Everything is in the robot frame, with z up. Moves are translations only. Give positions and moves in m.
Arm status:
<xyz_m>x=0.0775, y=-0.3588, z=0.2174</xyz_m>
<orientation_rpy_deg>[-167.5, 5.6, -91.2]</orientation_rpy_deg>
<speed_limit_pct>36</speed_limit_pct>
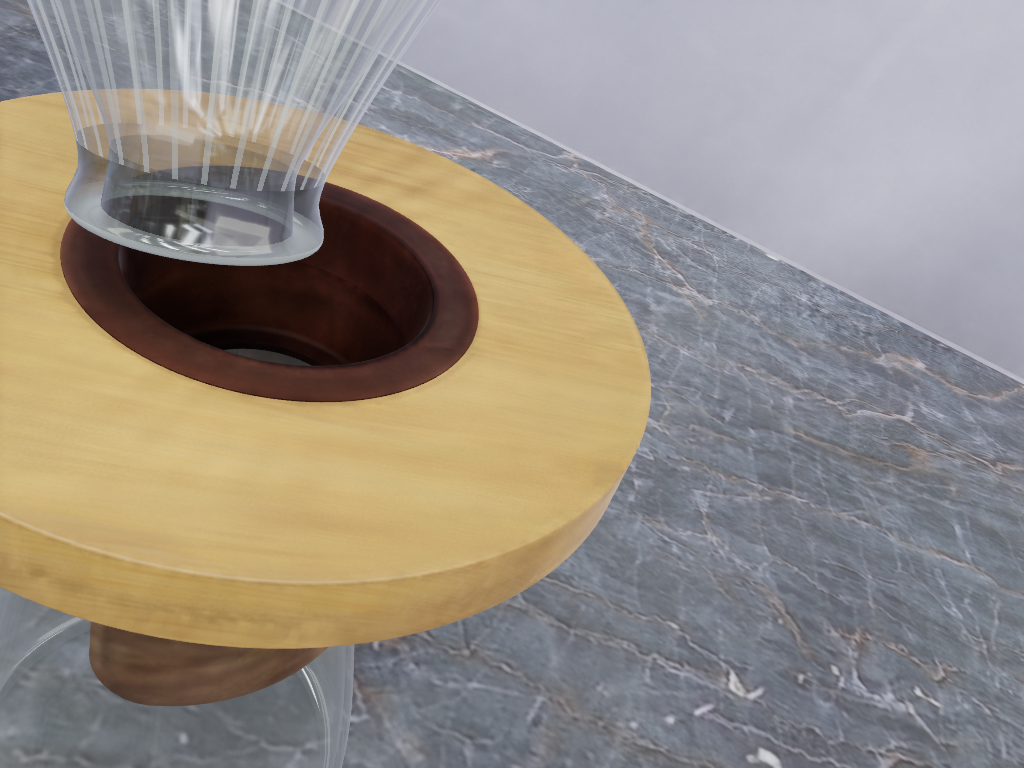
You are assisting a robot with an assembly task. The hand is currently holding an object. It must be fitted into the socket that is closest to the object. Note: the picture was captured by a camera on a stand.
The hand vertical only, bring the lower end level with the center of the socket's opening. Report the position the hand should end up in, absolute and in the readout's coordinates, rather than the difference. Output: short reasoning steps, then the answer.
Now at x=0.0775, y=-0.3588, z=0.2174
Move by x=0.0000, y=0.0000, z=-0.0085
x: 0.0775 + 0.0000 = 0.0775
y: -0.3588 + 0.0000 = -0.3588
z: 0.2174 - 0.0085 = 0.2089
Answer: x=0.0775, y=-0.3588, z=0.2089
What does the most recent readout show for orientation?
[-167.5, 5.6, -91.2]
